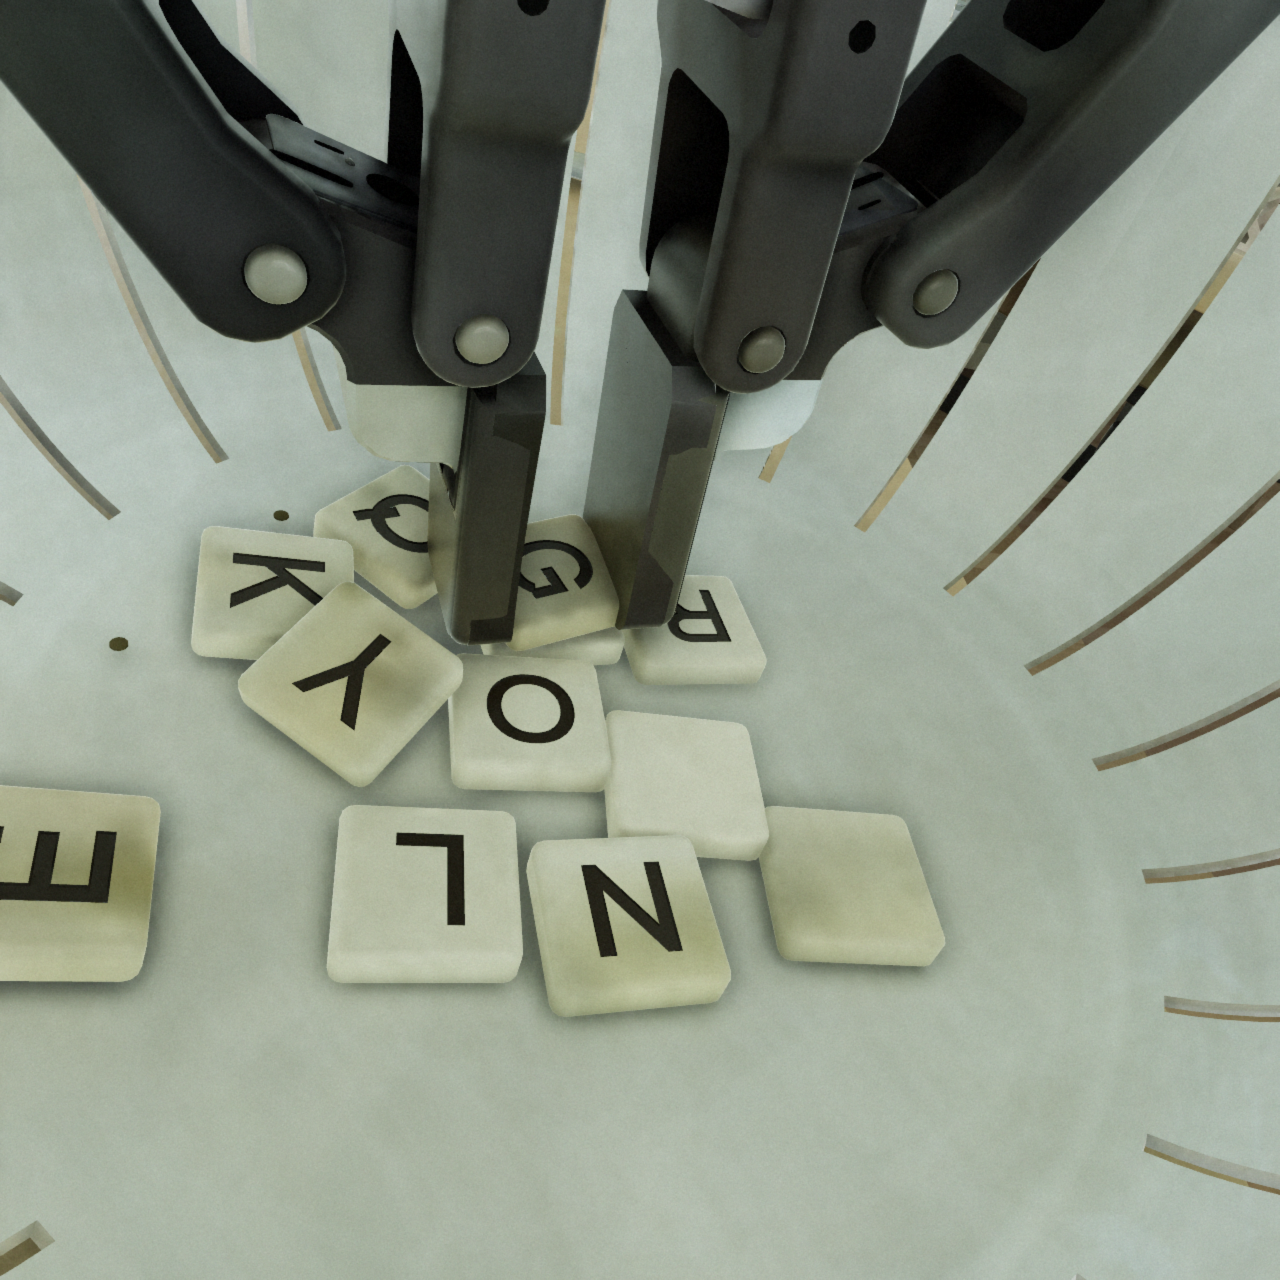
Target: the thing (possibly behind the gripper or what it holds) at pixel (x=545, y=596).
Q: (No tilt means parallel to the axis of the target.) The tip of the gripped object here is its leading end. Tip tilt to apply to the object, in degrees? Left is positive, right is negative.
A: +2.7°
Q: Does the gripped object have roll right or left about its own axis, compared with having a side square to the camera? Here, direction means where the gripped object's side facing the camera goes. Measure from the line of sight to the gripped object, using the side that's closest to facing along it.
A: Right
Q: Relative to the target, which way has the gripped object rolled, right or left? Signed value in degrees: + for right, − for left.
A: 11.9
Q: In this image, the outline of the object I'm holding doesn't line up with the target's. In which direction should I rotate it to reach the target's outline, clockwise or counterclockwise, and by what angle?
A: Clockwise, 11.9°.
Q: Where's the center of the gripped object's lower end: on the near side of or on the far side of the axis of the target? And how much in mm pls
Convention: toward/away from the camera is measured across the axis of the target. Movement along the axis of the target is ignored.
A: Near side, 1 mm
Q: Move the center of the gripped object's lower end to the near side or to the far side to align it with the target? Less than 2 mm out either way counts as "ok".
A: ok
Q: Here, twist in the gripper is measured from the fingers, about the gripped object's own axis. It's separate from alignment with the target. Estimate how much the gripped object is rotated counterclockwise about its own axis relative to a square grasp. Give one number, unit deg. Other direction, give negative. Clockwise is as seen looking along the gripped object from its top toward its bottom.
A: 13.4
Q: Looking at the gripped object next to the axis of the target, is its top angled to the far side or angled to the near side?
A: Near side
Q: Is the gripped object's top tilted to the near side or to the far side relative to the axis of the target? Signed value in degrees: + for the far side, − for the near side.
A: -2.9
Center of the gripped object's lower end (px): x=545, y=591
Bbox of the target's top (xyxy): [463, 551, 630, 648]
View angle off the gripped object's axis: 47.4°
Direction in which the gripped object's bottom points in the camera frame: [-0.19, 0.69, 0.70]
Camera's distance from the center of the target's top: 14.5 cm
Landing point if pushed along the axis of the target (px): x=543, y=598
